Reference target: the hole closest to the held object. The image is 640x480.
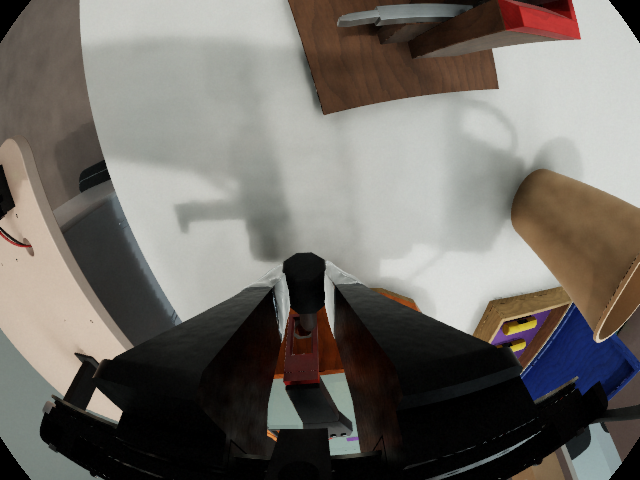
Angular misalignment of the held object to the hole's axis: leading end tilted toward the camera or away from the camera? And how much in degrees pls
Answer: away, 9°

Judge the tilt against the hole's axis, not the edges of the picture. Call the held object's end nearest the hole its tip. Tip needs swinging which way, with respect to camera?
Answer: Toward the camera.

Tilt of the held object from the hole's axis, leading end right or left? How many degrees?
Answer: left, 7°

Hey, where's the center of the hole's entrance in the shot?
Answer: (302, 334)

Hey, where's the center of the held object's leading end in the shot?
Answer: (309, 327)

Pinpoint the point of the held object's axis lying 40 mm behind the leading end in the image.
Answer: (304, 269)

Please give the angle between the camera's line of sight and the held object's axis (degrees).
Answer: 35°

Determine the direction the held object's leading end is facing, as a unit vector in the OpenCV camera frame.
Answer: [0.02, 0.81, 0.59]

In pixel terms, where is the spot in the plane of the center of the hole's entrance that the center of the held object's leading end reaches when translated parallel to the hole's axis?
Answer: (311, 332)

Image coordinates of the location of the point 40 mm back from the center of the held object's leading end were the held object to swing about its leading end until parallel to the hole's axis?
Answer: (288, 264)
